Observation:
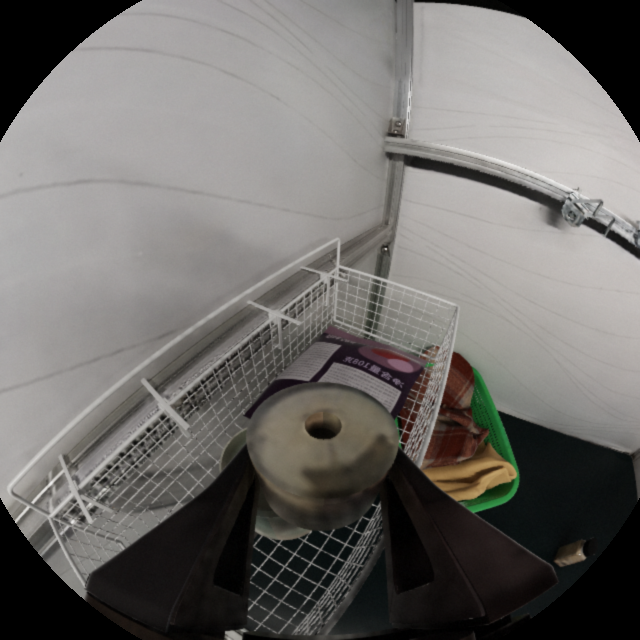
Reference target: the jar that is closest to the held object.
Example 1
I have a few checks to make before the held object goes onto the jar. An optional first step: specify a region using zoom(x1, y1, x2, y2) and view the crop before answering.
zoom(140, 270, 510, 640)
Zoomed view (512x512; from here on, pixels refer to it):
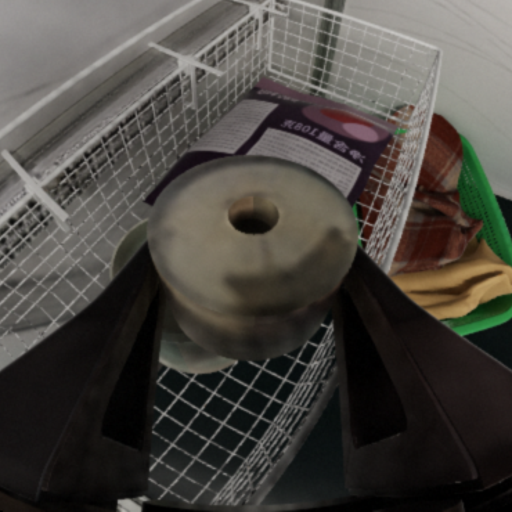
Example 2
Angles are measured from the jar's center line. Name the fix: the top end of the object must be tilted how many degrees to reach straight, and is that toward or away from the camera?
11 degrees toward the camera
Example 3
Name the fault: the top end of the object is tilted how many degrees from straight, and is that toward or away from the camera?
11 degrees away from the camera
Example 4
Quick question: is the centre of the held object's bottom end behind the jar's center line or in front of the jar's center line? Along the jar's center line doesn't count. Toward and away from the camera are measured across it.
in front
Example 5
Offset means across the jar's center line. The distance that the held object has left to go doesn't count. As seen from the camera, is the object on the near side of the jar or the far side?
near
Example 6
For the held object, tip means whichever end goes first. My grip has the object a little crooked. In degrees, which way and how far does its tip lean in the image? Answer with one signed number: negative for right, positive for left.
3°
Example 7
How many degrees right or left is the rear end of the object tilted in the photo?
3° right.
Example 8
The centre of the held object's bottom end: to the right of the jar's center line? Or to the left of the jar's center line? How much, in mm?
22.2 mm right
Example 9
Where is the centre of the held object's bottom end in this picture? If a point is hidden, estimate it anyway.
(249, 287)
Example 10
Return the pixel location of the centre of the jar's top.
(175, 268)
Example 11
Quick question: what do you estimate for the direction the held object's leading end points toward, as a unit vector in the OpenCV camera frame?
[-0.02, 0.90, 0.43]
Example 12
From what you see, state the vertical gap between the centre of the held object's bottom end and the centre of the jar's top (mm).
5.9
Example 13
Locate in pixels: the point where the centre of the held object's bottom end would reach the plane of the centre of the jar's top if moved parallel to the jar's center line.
(249, 292)
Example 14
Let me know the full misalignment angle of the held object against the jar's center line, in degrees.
12
